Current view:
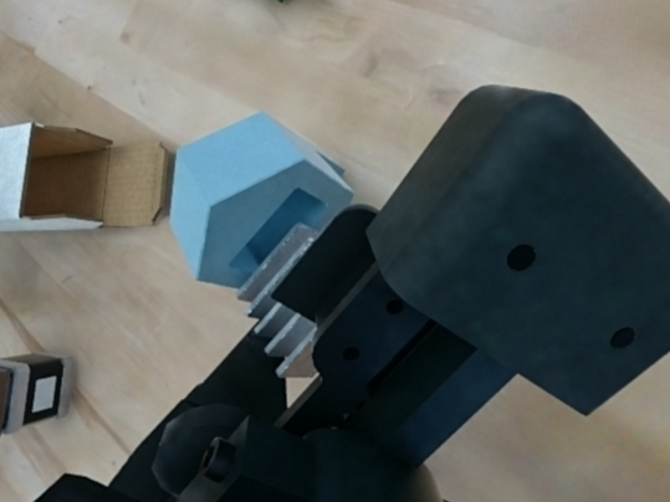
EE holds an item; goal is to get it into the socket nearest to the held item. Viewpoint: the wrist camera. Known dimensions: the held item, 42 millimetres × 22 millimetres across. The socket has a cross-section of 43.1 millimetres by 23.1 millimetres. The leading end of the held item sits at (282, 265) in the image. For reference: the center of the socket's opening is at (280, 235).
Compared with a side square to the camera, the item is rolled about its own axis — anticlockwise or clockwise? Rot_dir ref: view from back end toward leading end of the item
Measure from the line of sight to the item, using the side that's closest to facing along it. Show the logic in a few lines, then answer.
Across its leading end, its midline runs from (252, 299) to (313, 229)
Square to the camera, that would run from (240, 293) to (322, 238)
So it's rolled about 24° anticlockwise
Answer: anticlockwise
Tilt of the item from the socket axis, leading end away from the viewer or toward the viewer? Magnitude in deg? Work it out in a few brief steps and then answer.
If it were straight, the item would be seen about 55° from end-on
It's seen about 52° from end-on
Its back end leans 55 - 52 = 3° toward the viewer, so its leading end points away from the viewer
Answer: 3° away
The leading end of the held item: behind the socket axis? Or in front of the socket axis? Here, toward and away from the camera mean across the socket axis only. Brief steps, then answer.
Leading end at (282, 265), socket at (280, 235)
Gap along the axis ≈ 3.5 mm
Pushed straight in, it lands at (279, 259)
Its miss has a component of 20.1 px away from the viewer
Scale that way ≈ 1.43 px/mm
Offset = 20.1 / 1.43 = 14.1 mm
Answer: behind
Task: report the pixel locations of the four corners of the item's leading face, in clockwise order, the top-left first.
(297, 221), (328, 236), (269, 303), (233, 295)
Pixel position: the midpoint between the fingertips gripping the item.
(298, 283)
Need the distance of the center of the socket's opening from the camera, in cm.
16.8 cm
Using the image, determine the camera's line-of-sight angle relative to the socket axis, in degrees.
51
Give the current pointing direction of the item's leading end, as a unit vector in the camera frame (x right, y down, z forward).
[-0.54, -0.59, 0.59]
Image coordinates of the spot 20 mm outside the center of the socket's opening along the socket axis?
(303, 268)
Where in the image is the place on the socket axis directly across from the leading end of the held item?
(284, 240)
